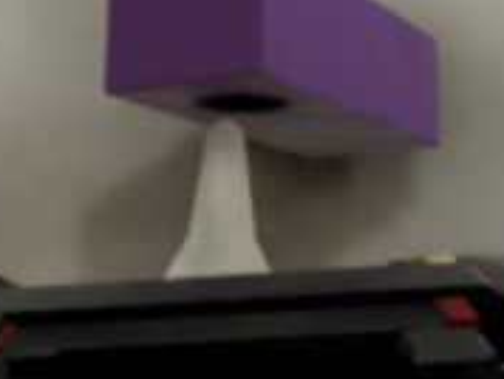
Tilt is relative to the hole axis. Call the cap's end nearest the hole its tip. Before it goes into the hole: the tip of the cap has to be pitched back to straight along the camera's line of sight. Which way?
Toward the lens

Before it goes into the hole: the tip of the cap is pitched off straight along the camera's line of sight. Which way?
Away from the lens

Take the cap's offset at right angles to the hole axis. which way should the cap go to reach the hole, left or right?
right
